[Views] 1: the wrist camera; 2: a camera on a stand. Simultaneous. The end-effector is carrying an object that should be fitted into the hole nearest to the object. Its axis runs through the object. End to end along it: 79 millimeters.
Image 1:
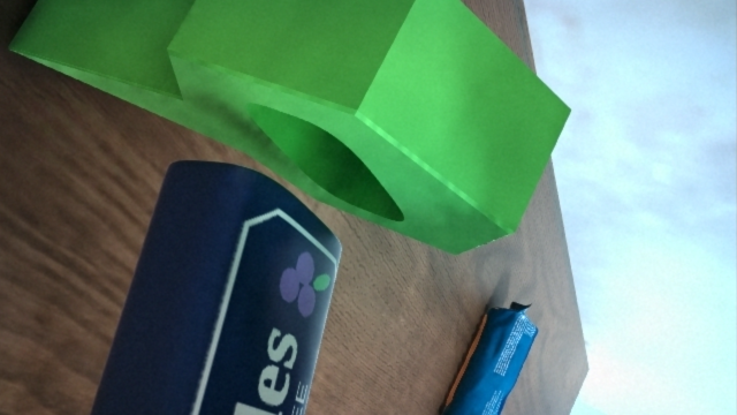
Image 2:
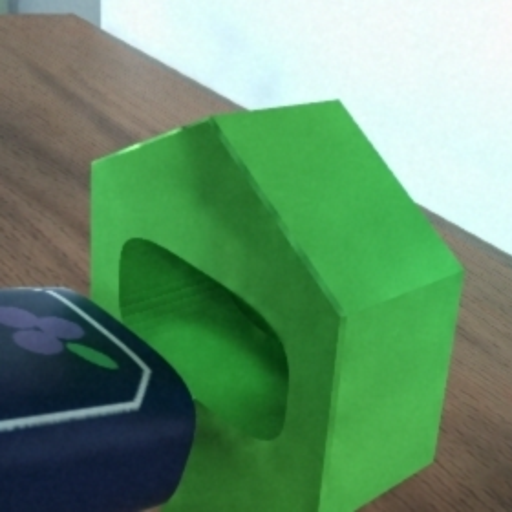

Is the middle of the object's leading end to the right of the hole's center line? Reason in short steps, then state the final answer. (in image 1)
Leading end at (263, 209), hole at (331, 168)
Gap along the axis ≈ 11.8 mm
Pushed straight in, it lands at (295, 150)
Its miss has a component of 40.3 px to the left
Scale that way ≈ 5.76 px/mm
Offset = 40.3 / 5.76 = 7.0 mm
Answer: no
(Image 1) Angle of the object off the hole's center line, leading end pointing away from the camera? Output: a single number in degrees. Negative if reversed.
9
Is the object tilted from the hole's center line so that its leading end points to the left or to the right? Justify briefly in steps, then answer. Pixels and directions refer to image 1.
Leading end at (263, 209)
30 mm back along its center line: (216, 383)
If it were straight, that would be at (176, 369)
The difference has a component of 42.0 px to the right
At about 6.22 px/mm, that's 42.0 / 6.22 = 6.8 mm
Its back end leans asin(6.8 / 30) = 13° that way, so its leading end points to the left
Answer: left
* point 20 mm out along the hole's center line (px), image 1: (277, 270)
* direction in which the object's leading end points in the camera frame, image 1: [0.20, -0.93, 0.32]
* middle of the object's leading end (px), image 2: (106, 390)
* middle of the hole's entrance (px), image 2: (196, 335)
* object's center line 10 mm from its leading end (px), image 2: (34, 399)
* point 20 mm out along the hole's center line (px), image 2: (57, 383)
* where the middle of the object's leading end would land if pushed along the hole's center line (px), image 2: (182, 362)
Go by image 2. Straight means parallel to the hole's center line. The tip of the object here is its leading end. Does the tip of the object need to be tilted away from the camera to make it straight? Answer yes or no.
no
